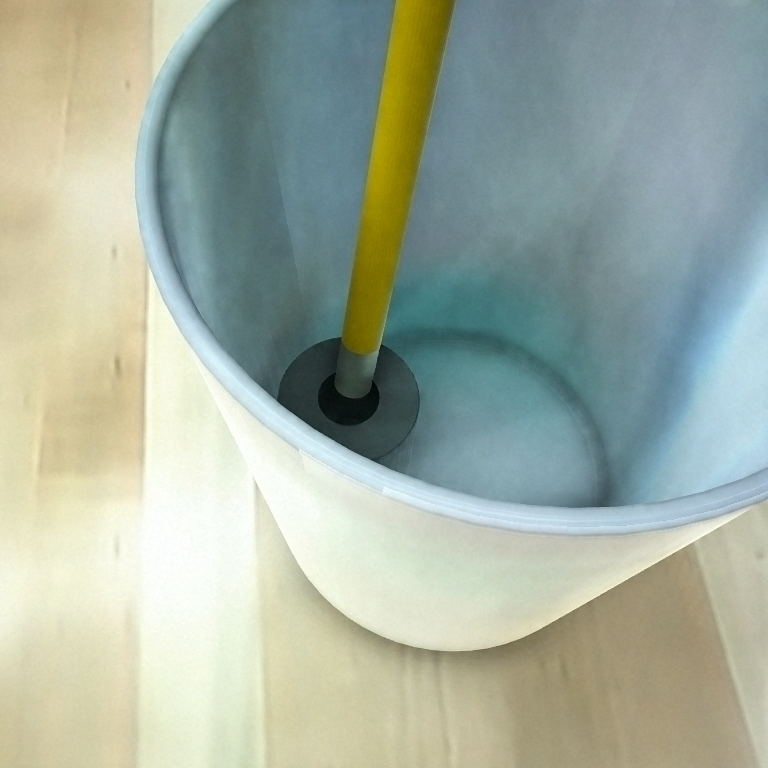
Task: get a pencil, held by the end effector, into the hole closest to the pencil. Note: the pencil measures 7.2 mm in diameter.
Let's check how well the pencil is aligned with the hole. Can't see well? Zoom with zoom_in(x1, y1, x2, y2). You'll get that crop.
zoom_in(270, 300, 470, 500)
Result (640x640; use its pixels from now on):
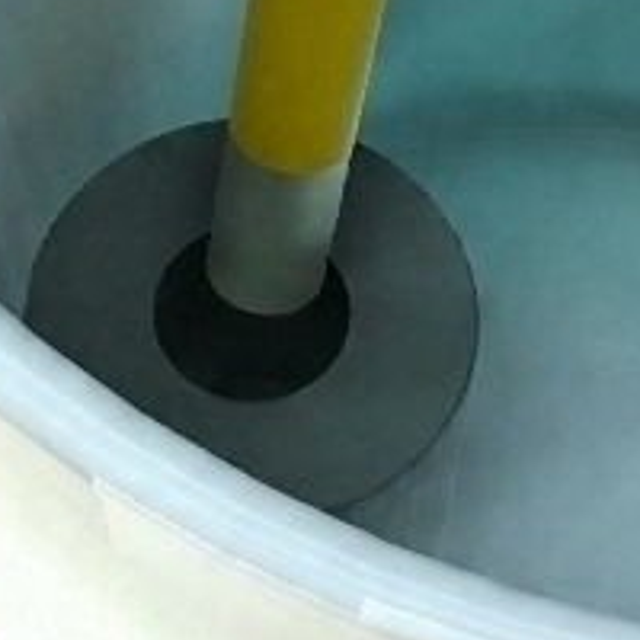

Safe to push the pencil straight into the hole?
Not yet. Swing the pencil's top 6.5° to the left and 11.0° toward the viewer, pivoting on its leading end. Then guide it straight in.

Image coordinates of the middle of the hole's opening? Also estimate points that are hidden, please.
[252, 311]

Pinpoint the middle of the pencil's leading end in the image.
[261, 287]

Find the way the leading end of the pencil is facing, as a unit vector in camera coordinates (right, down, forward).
[-0.15, 0.61, 0.78]

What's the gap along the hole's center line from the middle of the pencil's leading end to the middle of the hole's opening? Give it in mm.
3.6 mm

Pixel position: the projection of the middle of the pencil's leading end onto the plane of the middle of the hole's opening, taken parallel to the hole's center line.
[261, 314]

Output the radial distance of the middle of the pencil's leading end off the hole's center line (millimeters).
0.6 mm
